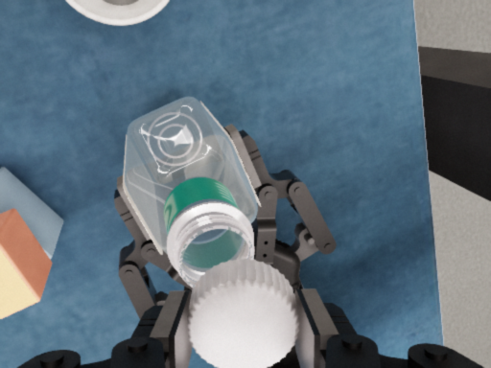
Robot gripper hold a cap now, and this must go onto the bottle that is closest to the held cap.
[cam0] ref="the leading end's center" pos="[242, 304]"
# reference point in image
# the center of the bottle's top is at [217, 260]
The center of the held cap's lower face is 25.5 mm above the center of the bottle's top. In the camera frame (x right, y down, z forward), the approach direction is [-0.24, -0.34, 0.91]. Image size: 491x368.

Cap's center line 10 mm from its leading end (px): [242, 322]
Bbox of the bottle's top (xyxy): [178, 225, 254, 293]
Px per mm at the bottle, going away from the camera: 2.2
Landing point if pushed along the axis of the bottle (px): [227, 266]
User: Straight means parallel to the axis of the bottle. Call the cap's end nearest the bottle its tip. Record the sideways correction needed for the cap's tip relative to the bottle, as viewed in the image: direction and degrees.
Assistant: Left, 12°
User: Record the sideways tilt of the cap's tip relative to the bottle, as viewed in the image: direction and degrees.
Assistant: Right, 12°
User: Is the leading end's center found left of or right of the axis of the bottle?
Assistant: Right
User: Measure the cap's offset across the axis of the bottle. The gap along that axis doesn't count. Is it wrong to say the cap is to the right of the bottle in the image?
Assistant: No
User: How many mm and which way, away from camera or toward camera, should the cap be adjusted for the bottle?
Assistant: 4.6 mm toward the camera.
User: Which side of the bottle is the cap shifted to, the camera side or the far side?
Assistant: The far side, 4.6 mm.
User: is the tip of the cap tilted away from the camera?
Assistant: yes
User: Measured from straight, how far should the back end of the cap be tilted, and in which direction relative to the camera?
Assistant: 4°, away from the camera
